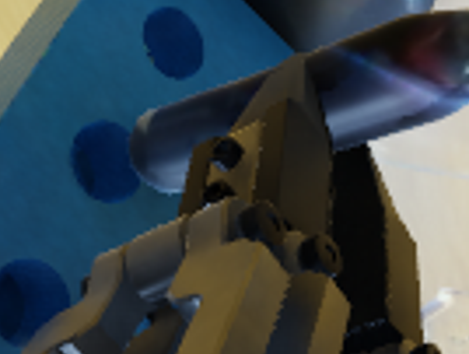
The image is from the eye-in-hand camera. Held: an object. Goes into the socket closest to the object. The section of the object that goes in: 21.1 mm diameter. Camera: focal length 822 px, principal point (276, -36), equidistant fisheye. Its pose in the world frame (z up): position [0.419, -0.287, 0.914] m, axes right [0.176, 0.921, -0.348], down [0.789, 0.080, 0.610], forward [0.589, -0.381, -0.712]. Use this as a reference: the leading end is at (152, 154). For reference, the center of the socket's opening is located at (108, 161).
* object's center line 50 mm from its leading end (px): (314, 105)
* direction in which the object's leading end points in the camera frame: [-0.76, 0.35, 0.55]
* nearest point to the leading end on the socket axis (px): (151, 148)
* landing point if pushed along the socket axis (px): (109, 167)
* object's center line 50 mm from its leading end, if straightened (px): (298, 108)
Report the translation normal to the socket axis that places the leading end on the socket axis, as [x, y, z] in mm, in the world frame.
[-1.1, -0.7, -1.1]
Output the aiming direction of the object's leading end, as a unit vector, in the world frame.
[0.47, -0.88, 0.08]
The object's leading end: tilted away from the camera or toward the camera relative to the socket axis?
toward
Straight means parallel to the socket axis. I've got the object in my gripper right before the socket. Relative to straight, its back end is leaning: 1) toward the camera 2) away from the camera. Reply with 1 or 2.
2
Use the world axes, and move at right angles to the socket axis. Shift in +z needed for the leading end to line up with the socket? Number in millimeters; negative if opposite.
-1.1
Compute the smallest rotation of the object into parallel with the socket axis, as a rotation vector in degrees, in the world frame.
[4, 2, 4]
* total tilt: 6°
